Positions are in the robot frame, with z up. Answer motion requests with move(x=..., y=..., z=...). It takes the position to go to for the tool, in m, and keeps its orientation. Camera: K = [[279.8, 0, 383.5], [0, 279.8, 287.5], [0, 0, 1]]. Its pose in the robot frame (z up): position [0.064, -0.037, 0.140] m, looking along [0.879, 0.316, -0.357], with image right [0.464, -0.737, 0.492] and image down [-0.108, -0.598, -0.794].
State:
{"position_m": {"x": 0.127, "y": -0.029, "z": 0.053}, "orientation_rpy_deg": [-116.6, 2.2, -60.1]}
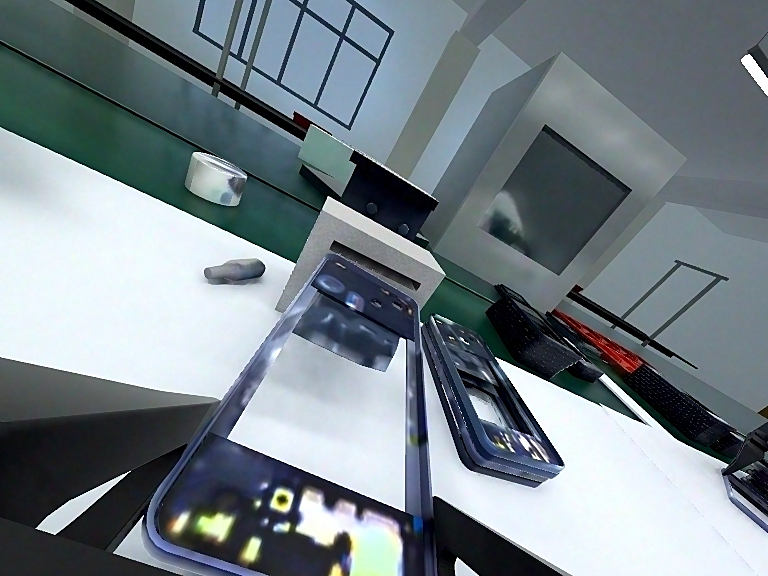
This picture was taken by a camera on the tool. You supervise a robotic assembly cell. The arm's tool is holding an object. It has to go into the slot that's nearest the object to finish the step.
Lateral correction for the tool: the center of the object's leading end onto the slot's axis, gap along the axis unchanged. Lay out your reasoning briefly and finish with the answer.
Now at {"x": 0.127, "y": -0.029, "z": 0.053}
Move by {"x": 0.001, "y": -0.001, "z": 0.006}
x: 0.127 + 0.001 = 0.128
y: -0.029 - 0.001 = -0.030
z: 0.053 + 0.006 = 0.059
Answer: move(x=0.128, y=-0.030, z=0.059)
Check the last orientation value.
[-116.6, 2.2, -60.1]
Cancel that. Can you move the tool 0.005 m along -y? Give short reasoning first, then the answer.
Now at {"x": 0.127, "y": -0.029, "z": 0.053}
Move by {"x": 0.000, "y": -0.005, "z": 0.000}
x: 0.127 + 0.000 = 0.127
y: -0.029 - 0.005 = -0.034
z: 0.053 + 0.000 = 0.053
Answer: move(x=0.127, y=-0.034, z=0.053)
